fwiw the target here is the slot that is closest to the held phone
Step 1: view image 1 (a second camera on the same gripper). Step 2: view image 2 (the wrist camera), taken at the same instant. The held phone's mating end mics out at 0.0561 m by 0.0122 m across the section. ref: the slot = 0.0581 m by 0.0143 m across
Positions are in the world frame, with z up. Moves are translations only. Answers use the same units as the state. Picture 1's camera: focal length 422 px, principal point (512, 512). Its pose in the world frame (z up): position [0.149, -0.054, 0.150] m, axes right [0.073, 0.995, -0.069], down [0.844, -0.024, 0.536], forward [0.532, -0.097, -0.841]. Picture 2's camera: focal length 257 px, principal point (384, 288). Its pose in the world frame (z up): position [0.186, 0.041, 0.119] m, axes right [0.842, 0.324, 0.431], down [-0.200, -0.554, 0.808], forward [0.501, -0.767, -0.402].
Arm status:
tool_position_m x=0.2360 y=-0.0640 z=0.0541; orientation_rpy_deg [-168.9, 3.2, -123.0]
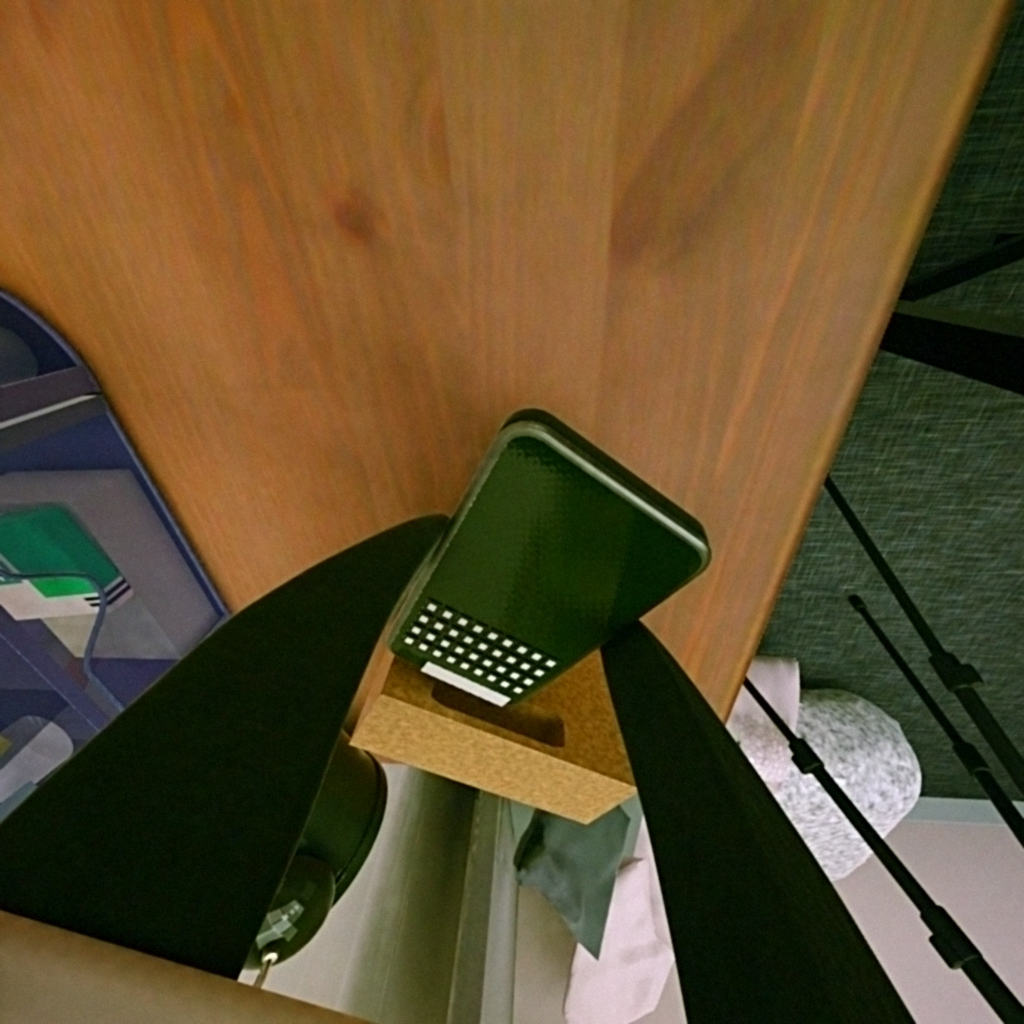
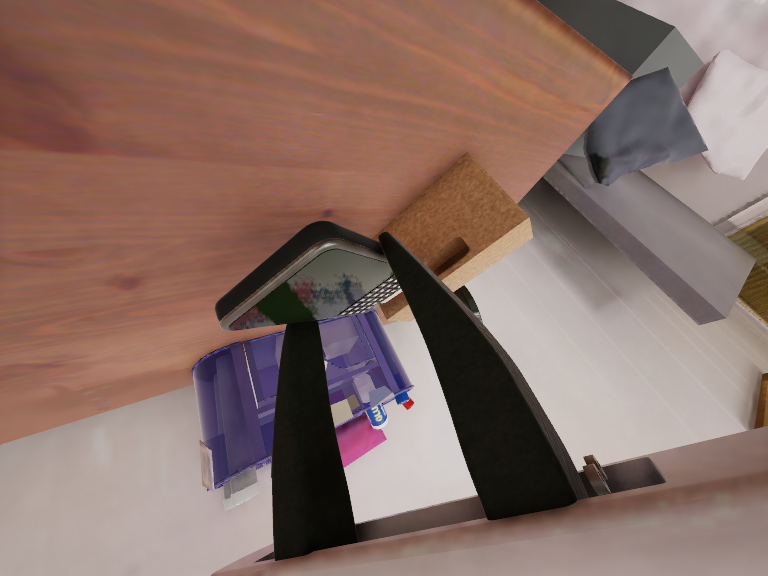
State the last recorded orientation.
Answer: [-168.9, 3.2, -123.0]
